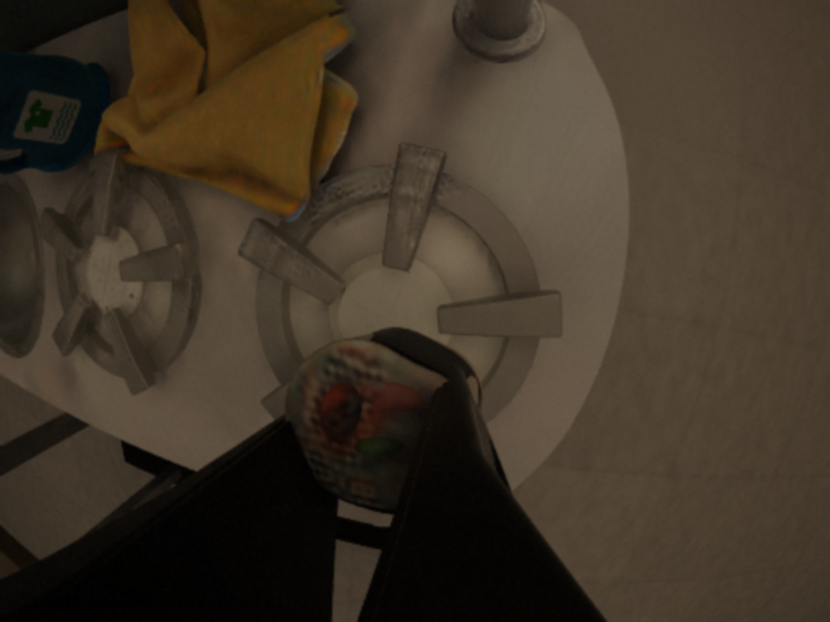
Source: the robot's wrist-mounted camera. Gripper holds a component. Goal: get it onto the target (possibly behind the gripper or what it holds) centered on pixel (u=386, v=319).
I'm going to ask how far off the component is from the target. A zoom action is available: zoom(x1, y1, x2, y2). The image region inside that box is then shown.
zoom(320, 200, 670, 550)
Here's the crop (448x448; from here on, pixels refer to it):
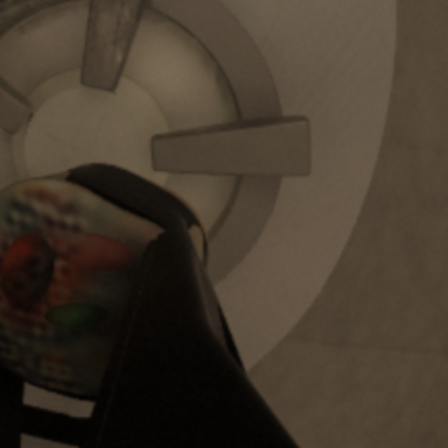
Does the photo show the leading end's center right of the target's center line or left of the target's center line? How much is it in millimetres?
Right, 23.3 mm
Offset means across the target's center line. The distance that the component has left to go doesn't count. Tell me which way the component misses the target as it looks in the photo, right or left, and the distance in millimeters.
Right, 23.3 millimeters
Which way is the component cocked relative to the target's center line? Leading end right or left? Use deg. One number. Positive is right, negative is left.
1
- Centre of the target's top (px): (86, 152)
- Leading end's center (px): (114, 255)
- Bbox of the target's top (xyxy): [24, 87, 152, 214]
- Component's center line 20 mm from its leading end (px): (89, 312)
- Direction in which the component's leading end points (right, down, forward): [0.16, -0.19, 0.97]
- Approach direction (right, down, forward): [0.15, -0.19, 0.97]
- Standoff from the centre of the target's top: 84.1 mm
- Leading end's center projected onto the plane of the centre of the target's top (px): (157, 152)
